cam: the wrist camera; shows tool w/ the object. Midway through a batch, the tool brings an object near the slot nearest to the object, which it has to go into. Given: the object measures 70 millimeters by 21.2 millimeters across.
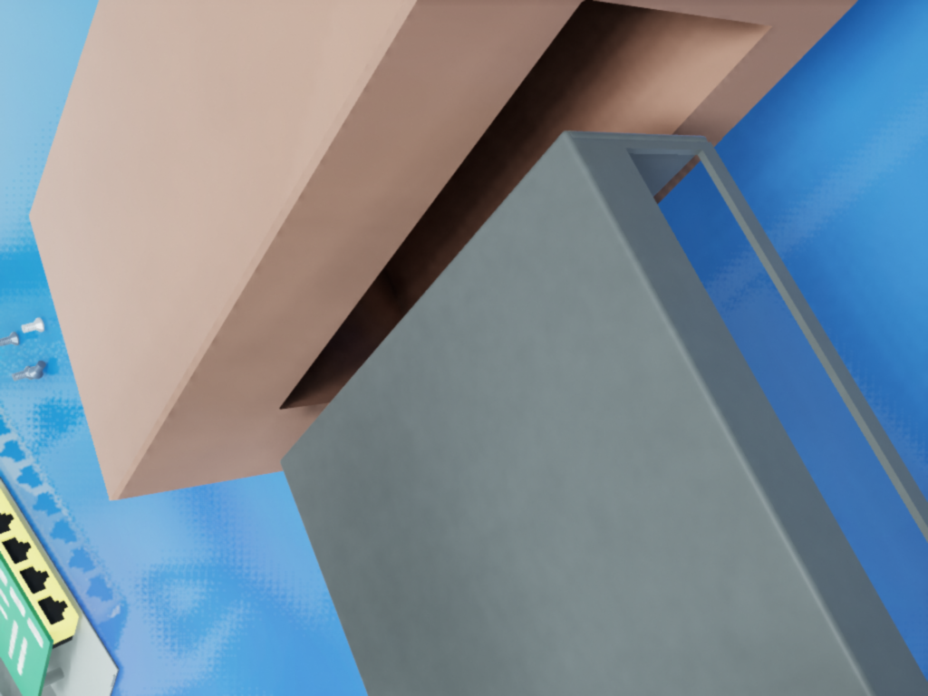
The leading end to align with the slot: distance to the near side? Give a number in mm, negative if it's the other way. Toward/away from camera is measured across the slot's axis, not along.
+4
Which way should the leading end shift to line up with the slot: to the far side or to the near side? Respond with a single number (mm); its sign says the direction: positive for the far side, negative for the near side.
-4
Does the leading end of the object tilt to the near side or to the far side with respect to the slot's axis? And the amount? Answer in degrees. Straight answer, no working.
1° to the near side
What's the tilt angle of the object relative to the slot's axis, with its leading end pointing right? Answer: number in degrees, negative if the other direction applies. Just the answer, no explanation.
-1
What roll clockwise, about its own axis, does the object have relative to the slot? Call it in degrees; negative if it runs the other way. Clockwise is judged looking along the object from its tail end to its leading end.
+1
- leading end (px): (463, 319)
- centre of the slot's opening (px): (490, 245)
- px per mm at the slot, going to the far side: 3.7
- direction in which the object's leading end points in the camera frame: [-0.39, -0.85, 0.35]
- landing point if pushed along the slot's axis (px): (446, 281)
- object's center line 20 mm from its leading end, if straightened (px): (528, 464)
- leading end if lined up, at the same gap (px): (508, 283)
